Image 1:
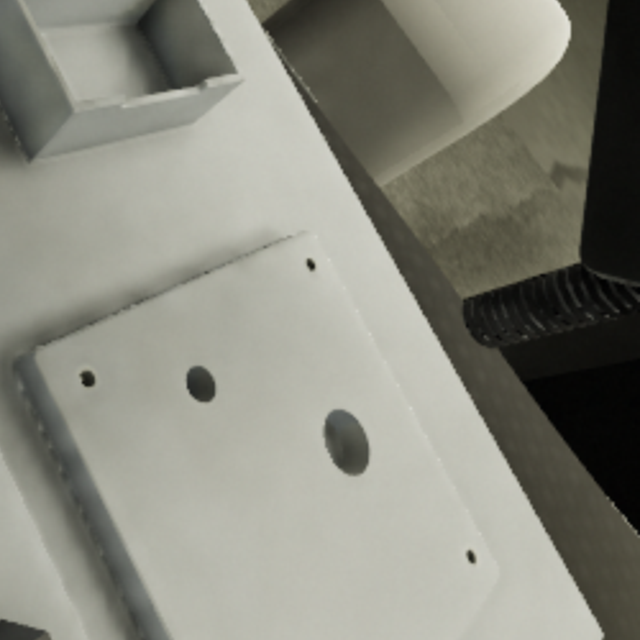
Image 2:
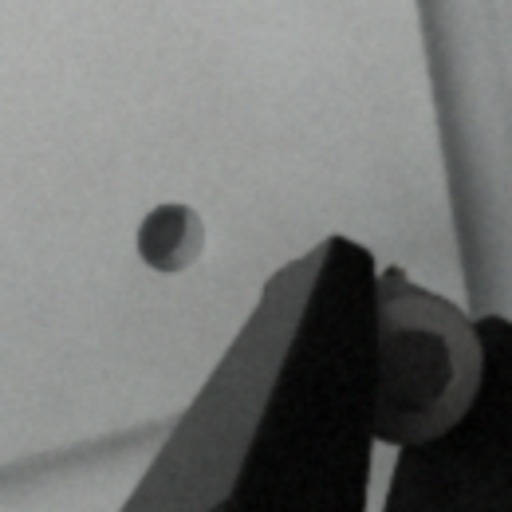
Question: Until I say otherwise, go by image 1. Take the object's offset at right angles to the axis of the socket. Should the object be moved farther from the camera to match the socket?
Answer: No

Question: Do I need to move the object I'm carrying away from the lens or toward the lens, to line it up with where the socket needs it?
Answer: I need to move it toward the lens.

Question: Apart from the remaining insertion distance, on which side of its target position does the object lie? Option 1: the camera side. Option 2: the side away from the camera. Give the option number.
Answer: 2

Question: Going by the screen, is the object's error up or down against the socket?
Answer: The error is down on the screen.

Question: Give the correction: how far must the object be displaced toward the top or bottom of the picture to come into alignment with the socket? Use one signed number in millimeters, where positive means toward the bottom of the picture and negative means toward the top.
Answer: -3.7 mm

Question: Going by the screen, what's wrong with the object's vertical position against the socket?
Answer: It's low
